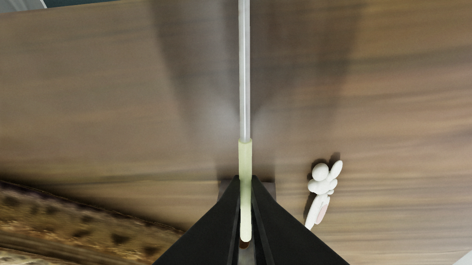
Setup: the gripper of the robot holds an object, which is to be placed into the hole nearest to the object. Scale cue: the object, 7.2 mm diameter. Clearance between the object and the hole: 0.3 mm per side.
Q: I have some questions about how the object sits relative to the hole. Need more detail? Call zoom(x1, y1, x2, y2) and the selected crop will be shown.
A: zoom(200, 165, 300, 265)
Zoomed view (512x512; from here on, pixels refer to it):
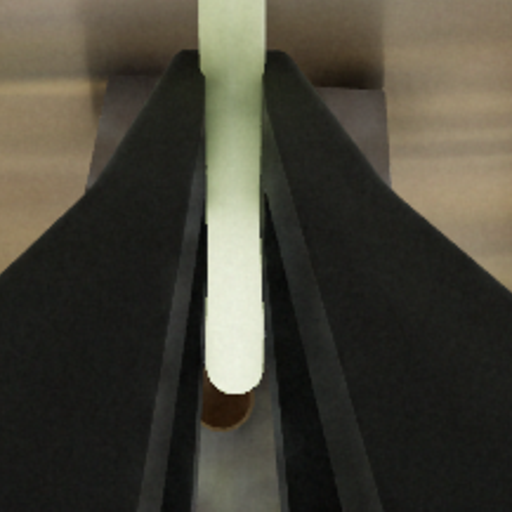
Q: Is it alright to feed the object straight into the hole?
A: Not yet. Swing the object's tail end 4° nearer to the camera, pivoting on its leading end. Shift the object 1.8 mm to the left. Then push it straight in.
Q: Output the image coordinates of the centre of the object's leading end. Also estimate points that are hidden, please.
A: [234, 374]
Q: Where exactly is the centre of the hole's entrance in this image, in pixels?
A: [221, 396]
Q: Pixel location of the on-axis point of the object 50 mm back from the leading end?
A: [232, 104]
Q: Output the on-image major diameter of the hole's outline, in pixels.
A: 62 px
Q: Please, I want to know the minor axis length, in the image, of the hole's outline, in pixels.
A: 59 px
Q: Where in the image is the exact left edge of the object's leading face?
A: [208, 374]
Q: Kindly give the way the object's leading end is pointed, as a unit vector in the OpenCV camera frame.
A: [0.03, 0.84, 0.54]
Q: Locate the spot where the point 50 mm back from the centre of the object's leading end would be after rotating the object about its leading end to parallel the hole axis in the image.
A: [232, 131]
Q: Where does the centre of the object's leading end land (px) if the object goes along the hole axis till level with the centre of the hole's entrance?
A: [234, 398]
